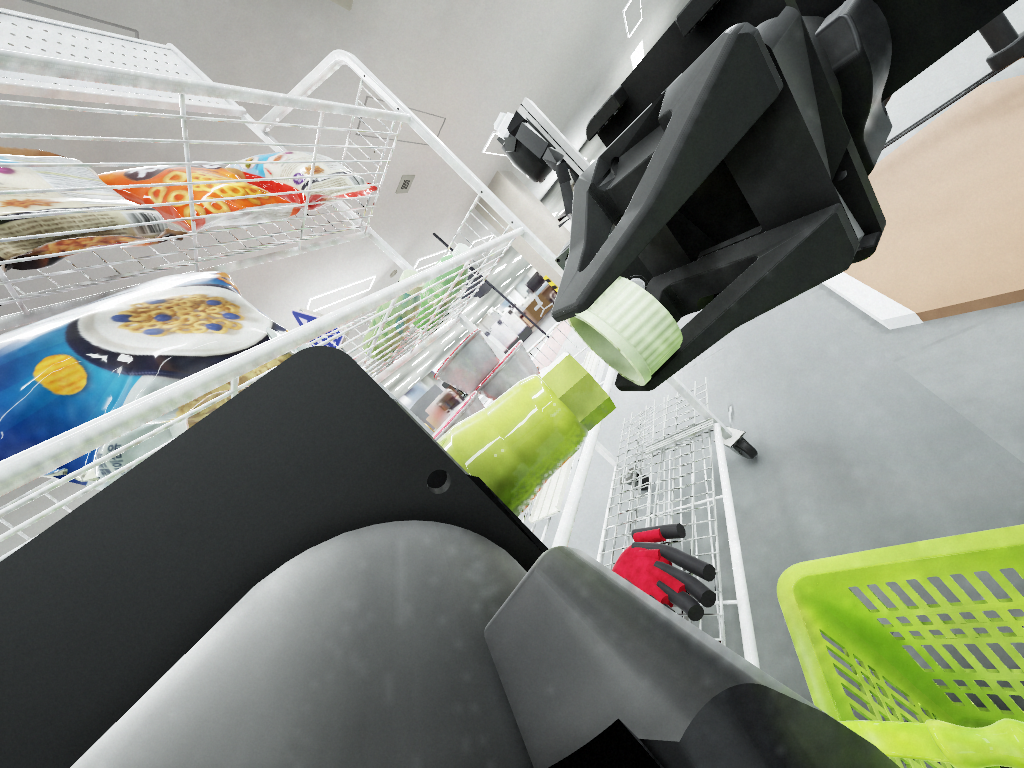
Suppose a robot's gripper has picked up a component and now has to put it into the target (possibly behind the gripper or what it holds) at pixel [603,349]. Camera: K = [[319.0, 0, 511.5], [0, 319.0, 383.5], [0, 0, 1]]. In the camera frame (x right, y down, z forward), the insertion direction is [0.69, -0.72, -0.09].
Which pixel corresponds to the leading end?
(589,378)
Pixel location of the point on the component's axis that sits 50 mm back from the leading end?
(486,469)
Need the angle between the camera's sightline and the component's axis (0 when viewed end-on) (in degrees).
84.9°
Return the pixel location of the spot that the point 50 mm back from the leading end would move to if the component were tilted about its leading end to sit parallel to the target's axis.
(493,477)
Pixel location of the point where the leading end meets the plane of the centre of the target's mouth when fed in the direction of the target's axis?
(606,362)
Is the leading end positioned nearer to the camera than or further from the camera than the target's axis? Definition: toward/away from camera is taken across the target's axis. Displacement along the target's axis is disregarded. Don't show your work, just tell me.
further
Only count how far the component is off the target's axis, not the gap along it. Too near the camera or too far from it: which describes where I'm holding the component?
Too far from it.
